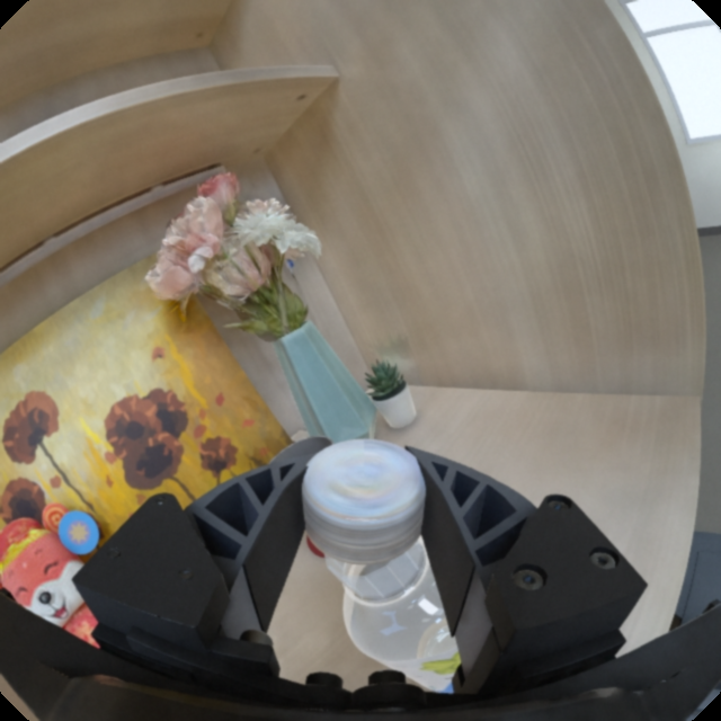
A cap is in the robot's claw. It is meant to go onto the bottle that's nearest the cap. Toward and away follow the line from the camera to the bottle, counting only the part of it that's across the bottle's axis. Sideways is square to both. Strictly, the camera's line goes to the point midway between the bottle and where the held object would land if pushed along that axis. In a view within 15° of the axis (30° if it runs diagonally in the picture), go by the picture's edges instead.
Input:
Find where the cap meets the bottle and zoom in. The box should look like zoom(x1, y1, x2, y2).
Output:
zoom(280, 430, 510, 660)
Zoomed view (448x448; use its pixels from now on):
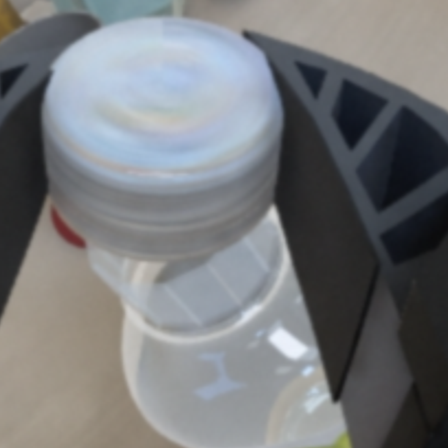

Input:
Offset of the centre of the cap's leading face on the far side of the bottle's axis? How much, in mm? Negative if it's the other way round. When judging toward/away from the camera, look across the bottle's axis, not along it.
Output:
-4.4

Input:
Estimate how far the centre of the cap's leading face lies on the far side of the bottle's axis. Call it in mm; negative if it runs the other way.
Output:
-4.4

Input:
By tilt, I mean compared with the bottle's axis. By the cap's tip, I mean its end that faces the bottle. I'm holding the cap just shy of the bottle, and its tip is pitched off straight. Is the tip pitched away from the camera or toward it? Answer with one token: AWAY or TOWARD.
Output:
AWAY

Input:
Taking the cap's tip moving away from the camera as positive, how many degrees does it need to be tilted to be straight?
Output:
-14°

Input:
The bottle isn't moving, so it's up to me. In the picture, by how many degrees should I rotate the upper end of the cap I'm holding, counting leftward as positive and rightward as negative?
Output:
21°

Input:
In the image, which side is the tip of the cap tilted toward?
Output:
Left

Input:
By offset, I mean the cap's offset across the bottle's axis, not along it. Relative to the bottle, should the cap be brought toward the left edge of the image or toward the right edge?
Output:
It should be brought toward the left edge.

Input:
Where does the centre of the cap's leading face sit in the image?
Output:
[162, 168]

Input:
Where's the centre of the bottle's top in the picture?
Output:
[164, 215]

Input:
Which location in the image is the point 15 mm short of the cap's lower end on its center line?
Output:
[163, 109]

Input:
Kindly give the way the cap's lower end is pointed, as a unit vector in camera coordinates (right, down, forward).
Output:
[0.00, 0.92, 0.39]

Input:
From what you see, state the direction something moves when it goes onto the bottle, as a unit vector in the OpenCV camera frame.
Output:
[0.43, 0.85, 0.32]

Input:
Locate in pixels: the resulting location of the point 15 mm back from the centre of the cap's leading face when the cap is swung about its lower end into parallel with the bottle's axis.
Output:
[124, 113]

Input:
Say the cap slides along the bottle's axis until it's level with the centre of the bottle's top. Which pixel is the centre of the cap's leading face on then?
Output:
[195, 213]
